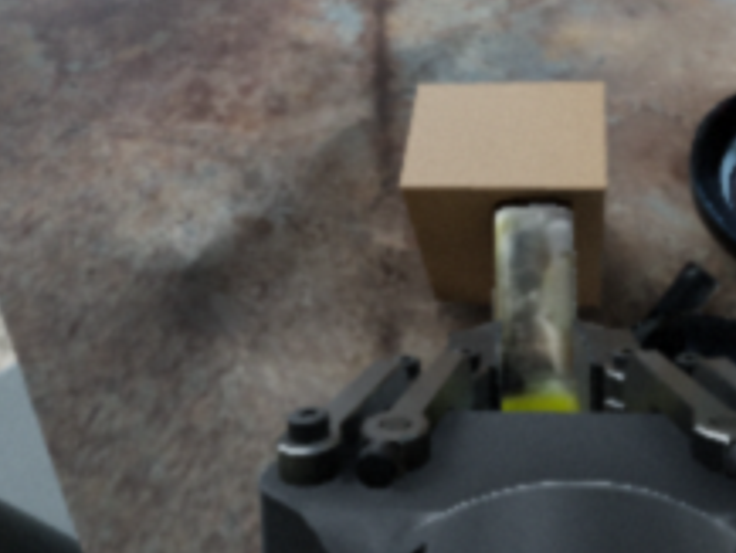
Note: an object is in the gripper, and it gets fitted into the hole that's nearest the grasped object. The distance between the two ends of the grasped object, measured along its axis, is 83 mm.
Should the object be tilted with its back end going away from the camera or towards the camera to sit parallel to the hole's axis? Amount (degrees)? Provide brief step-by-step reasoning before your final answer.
If it were straight, the object would be seen about 55° from end-on
It's seen about 60° from end-on
Its back end leans 60 - 55 = 5° away from the camera, so its leading end points towards the camera
Final answer: towards, 5°

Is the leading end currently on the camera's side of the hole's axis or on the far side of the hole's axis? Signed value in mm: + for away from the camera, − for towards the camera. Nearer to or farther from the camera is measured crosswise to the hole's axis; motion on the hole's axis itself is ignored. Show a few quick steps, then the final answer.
Leading end at (532, 213), hole at (532, 210)
Gap along the axis ≈ 4.0 mm
Pushed straight in, it lands at (533, 203)
Its miss has a component of 7.5 px towards the camera
Scale that way ≈ 1.78 px/mm
Offset = 7.5 / 1.78 = 4.2 mm
Final answer: -4.2

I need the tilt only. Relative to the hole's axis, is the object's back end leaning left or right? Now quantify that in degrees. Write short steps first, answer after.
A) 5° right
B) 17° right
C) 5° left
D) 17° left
Leading end at (532, 213)
50 mm back along its center line: (538, 363)
If it were straight, that would be at (524, 357)
The difference has a component of 14.0 px right
At about 3.51 px/mm, that's 14.0 / 3.51 = 4.0 mm
Its back end leans asin(4.0 / 50) = 5° that way, so its leading end points left
Final answer: A

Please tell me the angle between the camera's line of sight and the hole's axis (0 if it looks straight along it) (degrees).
55°

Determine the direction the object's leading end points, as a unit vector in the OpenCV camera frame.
[0.00, -0.85, 0.52]

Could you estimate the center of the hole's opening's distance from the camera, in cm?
25.4 cm
